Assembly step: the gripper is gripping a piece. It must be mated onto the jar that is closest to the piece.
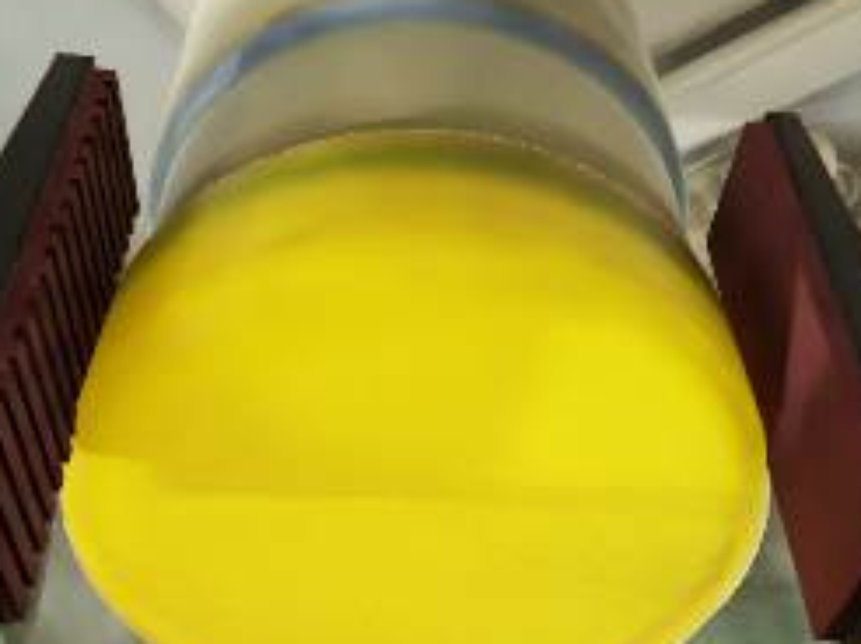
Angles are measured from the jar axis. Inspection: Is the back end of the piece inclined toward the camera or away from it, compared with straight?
The back end is inclined 3° toward the camera.
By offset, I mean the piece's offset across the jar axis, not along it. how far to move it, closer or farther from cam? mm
closer, 1 mm
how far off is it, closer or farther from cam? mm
farther, 1 mm
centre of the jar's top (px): (425, 366)
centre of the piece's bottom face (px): (423, 413)
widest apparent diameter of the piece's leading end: 634 px
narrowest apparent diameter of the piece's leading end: 471 px
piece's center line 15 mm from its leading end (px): (423, 487)
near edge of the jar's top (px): (420, 108)
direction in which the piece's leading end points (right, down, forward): [-0.05, -0.71, 0.70]
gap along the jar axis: 9 mm
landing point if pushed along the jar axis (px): (422, 371)
